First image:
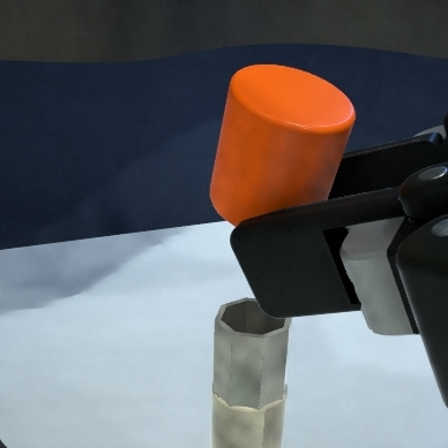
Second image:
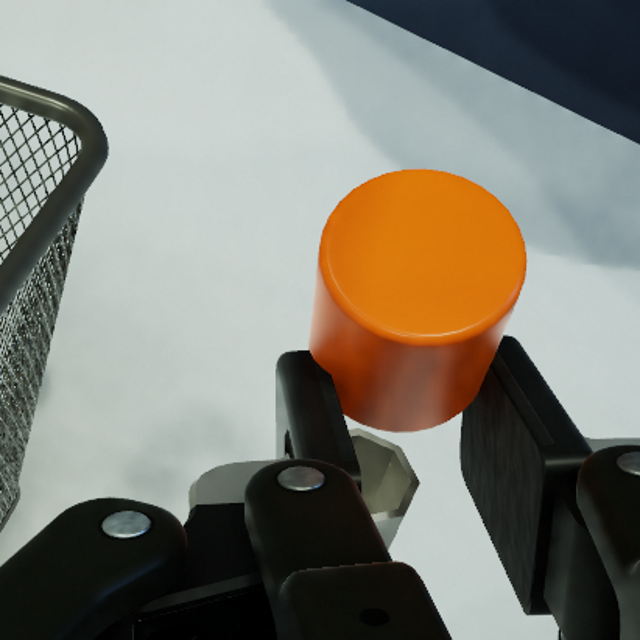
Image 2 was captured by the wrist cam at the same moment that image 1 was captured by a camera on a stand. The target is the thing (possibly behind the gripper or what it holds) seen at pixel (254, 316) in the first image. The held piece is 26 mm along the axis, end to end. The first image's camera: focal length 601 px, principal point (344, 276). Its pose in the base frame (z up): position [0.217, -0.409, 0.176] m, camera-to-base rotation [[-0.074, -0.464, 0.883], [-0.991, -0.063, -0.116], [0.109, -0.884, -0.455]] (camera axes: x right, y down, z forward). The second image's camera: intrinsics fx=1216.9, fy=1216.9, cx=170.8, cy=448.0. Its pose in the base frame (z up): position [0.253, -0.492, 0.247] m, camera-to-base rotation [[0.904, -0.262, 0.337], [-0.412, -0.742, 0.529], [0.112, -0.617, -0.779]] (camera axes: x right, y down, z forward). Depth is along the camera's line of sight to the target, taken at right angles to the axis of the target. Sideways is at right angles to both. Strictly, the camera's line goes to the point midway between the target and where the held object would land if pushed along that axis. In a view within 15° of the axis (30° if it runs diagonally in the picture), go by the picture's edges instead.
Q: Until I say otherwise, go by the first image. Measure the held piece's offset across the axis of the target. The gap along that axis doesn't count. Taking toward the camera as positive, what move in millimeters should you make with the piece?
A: -3.4 mm
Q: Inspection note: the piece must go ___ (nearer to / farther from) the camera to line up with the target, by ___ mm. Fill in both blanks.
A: Farther from, 3.4 mm
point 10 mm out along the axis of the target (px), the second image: (376, 435)
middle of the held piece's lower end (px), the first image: (265, 204)
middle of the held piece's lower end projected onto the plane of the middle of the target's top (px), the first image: (259, 324)
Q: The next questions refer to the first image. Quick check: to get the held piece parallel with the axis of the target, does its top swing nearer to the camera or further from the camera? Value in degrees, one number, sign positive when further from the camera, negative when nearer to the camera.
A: 15
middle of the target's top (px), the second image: (360, 474)
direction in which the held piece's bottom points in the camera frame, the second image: [0.05, 0.39, 0.92]
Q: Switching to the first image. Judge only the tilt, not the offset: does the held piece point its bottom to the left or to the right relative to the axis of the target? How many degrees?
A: 10° left
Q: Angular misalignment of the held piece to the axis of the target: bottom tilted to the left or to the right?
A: left
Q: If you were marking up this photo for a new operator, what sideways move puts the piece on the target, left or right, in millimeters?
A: Left, 1.3 mm
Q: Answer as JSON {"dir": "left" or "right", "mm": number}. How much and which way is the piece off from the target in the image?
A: {"dir": "right", "mm": 1.3}
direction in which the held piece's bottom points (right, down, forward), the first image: [-0.29, 0.71, 0.64]
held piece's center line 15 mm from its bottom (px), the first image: (281, 145)
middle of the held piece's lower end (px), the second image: (396, 354)
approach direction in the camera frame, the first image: [-0.11, 0.88, 0.46]
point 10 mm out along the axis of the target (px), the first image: (256, 280)
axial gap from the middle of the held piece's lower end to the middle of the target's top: 3.07 cm
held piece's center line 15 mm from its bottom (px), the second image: (410, 299)
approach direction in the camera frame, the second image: [-0.11, 0.62, 0.78]
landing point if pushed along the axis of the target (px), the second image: (346, 486)
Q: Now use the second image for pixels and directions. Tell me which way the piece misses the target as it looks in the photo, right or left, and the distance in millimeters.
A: Left, 1.4 millimeters
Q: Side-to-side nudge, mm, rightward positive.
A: 1.4 mm
